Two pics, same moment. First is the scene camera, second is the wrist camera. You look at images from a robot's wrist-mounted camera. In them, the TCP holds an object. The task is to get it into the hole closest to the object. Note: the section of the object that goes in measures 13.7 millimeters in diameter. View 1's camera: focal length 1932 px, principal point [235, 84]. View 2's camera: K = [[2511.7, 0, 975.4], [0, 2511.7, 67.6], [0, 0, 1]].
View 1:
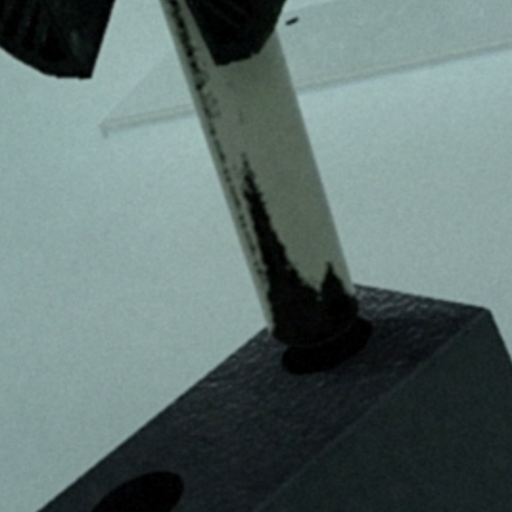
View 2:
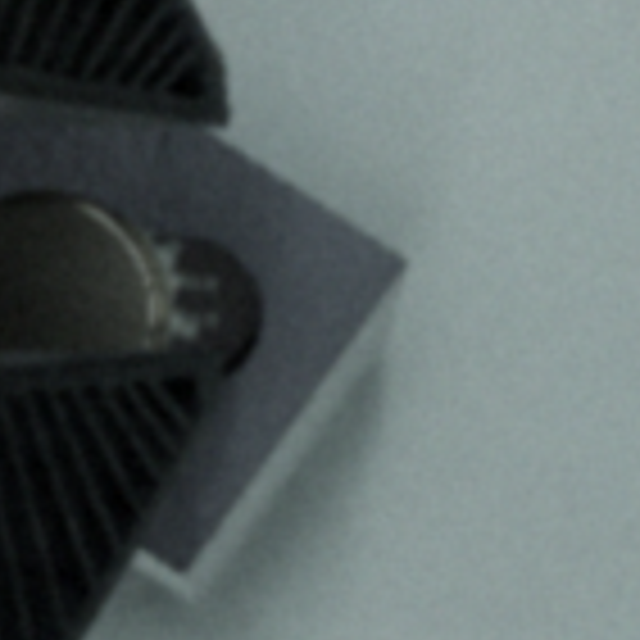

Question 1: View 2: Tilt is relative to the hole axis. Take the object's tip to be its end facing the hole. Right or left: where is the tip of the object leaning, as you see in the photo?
right
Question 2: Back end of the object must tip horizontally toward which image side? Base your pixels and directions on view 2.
Right
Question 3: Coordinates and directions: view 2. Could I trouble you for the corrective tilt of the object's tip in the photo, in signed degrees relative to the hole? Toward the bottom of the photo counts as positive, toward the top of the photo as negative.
+10.8°
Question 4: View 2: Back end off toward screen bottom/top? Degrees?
Toward screen bottom, 10.8°
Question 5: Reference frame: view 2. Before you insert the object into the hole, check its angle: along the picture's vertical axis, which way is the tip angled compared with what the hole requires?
Up
